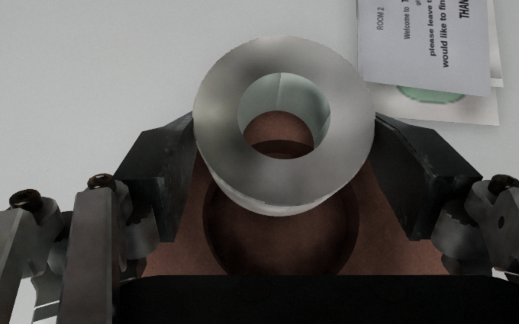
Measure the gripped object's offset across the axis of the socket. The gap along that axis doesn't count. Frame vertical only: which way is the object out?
Toward the top
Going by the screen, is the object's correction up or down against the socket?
The correction is down on the screen.
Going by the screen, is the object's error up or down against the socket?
The error is up on the screen.
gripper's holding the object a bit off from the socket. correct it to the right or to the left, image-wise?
to the right
